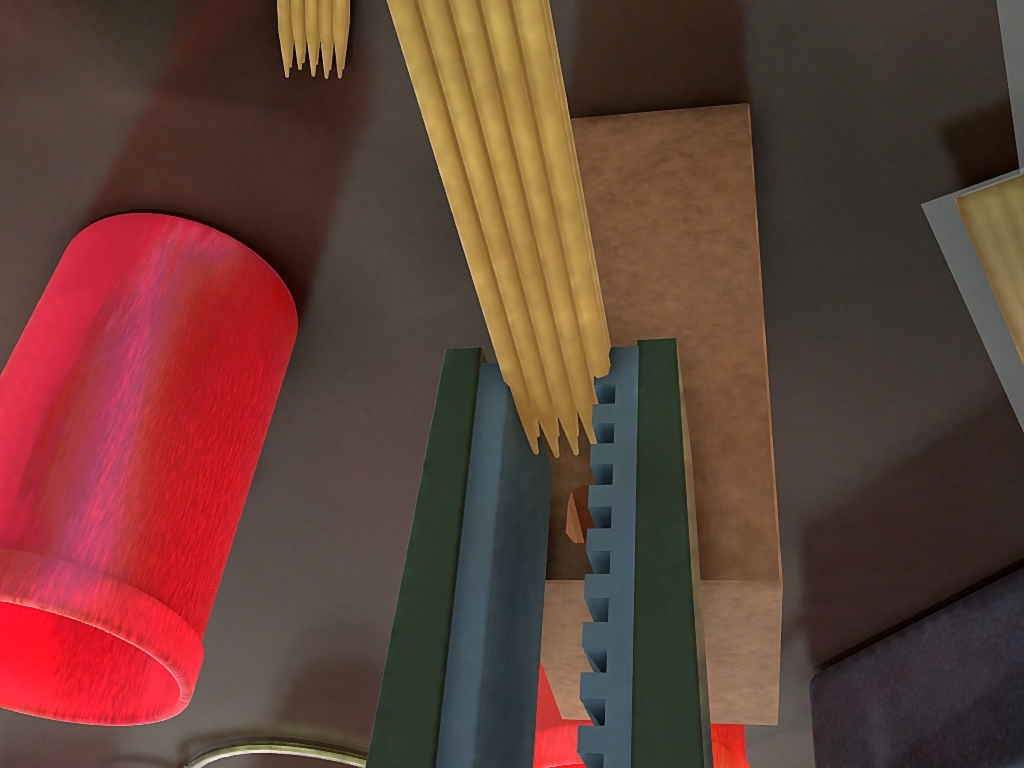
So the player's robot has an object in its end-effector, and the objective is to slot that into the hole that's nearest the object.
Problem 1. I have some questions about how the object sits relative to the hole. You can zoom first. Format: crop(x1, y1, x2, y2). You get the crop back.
crop(510, 90, 960, 540)
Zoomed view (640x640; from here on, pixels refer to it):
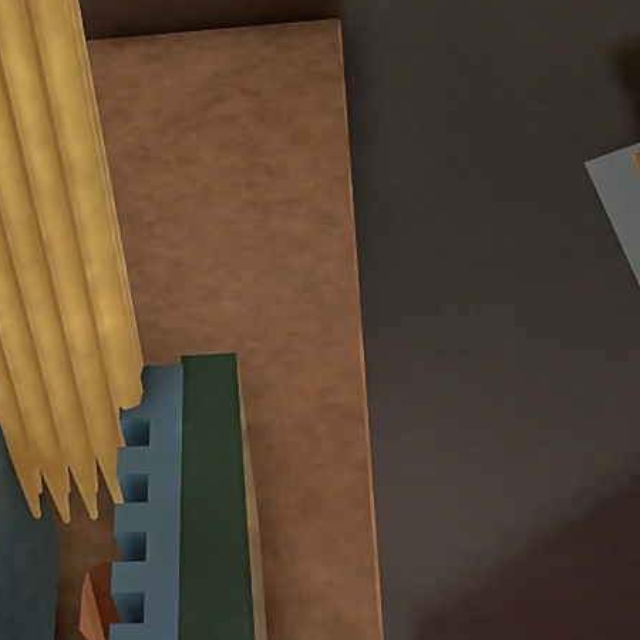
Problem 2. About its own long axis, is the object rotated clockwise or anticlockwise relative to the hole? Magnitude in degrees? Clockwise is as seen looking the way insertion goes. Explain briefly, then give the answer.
Across its leading end, its midline runs from (36, 511) to (157, 506)
Matched to the hole, that would run from (36, 511) to (157, 507)
So it's rolled about 1° anticlockwise
Answer: Anticlockwise, 1°
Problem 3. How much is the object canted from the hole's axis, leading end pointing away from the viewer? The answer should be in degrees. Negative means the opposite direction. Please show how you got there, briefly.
Leading end at (96, 509)
30 mm back along its center line: (22, 200)
If it were straight, that would be at (26, 199)
The difference has a component of 0.0 px toward the viewer
At about 11.83 px/mm, that's 0.0 / 11.83 = 0.0 mm
Its tail end leans asin(0.0 / 30) = 0° that way
Answer: 0
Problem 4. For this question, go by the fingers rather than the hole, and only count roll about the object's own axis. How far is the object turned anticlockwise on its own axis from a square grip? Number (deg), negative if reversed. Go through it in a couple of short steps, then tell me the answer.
Across its leading end, its midline runs from (36, 511) to (157, 506)
Square in the fingers, that would run from (36, 510) to (157, 507)
So it's rolled about 1° anticlockwise
Answer: 1
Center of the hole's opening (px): (167, 601)
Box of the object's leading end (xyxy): [35, 491, 157, 527]
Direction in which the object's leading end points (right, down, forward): [0.19, 0.63, 0.76]
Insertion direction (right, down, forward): [0.18, 0.63, 0.76]
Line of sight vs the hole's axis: 33°
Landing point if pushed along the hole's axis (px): (119, 612)
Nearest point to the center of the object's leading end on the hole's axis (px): (149, 497)
